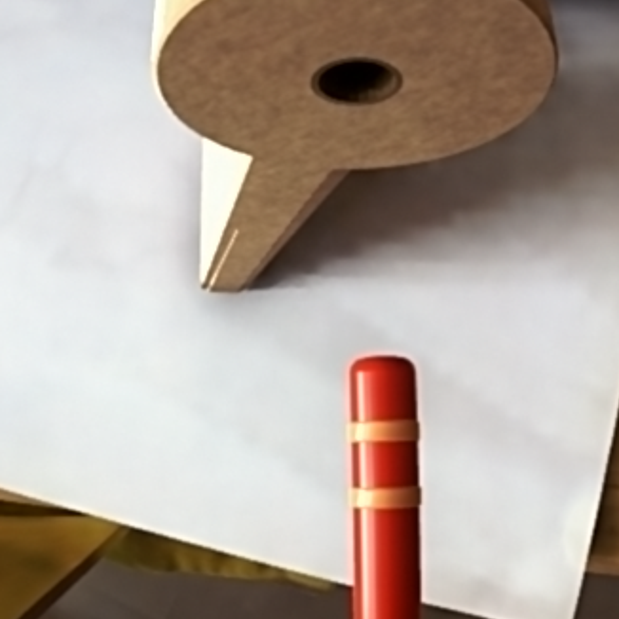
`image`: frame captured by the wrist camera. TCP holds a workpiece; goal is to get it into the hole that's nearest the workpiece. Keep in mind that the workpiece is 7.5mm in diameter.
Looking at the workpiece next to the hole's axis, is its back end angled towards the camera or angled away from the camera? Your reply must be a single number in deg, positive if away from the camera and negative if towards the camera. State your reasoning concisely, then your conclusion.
If it were straight, the workpiece would be seen about 77° from end-on
It's seen about 83° from end-on
Its back end leans 83 - 77 = 6° away from the camera, so its leading end points towards the camera
Final answer: 6
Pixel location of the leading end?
(381, 357)
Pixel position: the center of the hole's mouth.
(356, 82)
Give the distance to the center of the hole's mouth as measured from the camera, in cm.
9.5 cm
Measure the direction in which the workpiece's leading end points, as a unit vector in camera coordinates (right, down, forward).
[-0.03, -1.00, -0.04]
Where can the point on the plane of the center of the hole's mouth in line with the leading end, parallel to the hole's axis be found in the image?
(368, 92)
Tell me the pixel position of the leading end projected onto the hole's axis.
(368, 353)
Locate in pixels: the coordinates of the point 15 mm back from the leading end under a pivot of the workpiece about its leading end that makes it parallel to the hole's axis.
(386, 499)
